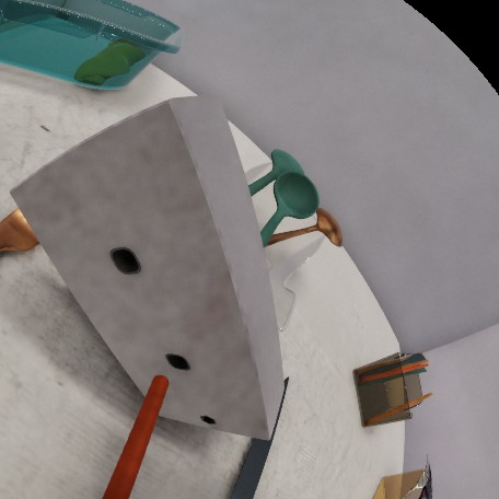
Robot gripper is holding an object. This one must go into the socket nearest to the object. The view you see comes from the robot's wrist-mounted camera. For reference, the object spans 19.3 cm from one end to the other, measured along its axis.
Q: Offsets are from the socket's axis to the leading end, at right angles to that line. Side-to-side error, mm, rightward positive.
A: -2.0 mm
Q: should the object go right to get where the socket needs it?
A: yes
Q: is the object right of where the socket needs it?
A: no
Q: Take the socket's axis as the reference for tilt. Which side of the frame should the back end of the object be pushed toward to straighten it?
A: Left
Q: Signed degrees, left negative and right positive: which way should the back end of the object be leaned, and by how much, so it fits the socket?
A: -7°
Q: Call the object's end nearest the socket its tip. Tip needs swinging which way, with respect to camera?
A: Toward the camera.
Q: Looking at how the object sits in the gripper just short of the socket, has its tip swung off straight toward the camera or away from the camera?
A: Its tip has swung 4° away from the camera.
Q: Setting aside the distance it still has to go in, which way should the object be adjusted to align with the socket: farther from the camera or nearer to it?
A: Farther
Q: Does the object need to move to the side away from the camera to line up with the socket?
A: Yes
